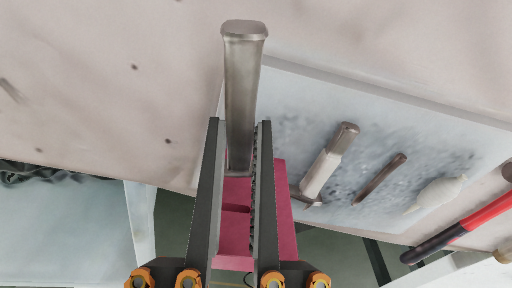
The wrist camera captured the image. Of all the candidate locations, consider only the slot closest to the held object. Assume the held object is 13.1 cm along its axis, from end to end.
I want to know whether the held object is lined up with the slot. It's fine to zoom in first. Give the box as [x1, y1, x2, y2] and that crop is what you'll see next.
[160, 90, 320, 250]
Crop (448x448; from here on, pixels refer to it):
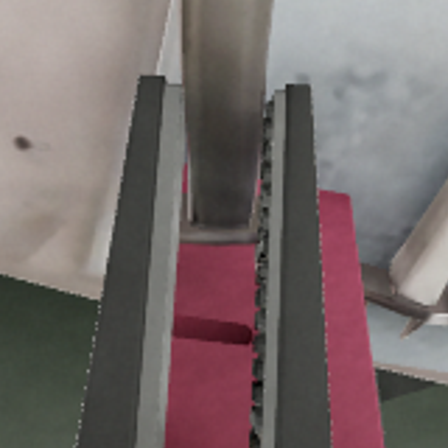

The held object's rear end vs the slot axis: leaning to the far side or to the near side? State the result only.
Near side

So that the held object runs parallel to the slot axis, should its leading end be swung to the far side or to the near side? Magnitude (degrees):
14 degrees to the near side

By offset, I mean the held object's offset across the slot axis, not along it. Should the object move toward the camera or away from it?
toward

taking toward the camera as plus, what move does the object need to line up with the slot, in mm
+8.8 mm

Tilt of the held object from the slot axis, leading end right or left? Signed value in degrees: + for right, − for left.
8
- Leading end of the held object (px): (214, 272)
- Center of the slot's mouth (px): (201, 329)
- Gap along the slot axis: 14.9 mm
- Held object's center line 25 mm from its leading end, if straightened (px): (236, 215)
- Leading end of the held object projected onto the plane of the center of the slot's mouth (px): (202, 302)
